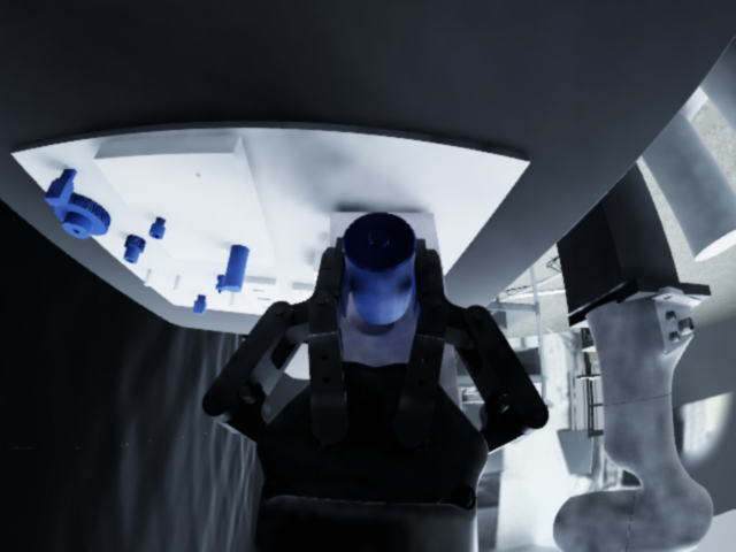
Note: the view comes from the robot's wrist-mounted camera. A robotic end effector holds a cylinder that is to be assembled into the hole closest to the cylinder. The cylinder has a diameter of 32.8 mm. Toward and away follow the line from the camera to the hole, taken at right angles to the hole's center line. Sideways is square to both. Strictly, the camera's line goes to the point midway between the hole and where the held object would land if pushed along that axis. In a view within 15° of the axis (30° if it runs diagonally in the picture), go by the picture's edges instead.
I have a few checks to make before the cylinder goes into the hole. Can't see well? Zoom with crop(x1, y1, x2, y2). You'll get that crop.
crop(300, 210, 460, 370)
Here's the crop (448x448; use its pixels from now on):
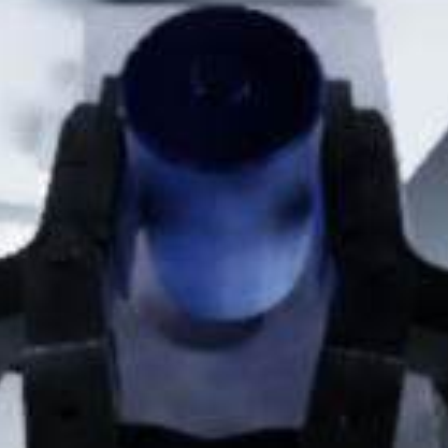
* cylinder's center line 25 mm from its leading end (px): [225, 191]
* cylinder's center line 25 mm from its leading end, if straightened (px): [244, 206]
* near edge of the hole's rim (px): [175, 345]
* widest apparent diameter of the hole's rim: 156 px
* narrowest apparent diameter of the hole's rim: 148 px
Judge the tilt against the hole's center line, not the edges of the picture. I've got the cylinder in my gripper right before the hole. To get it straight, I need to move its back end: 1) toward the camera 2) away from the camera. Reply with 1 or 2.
1
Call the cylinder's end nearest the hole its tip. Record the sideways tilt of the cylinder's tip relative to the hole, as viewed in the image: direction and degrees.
Right, 10°
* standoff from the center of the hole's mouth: 5.5 mm
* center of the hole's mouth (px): [203, 274]
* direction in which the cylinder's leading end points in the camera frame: [0.05, 0.50, 0.87]
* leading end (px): [227, 249]
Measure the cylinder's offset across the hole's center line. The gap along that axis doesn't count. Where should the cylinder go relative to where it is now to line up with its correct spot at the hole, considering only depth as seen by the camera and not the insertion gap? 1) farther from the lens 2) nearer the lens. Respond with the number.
2
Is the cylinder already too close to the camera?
No
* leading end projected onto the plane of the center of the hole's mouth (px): [223, 257]
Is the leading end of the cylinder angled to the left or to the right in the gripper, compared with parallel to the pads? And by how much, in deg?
0 degrees
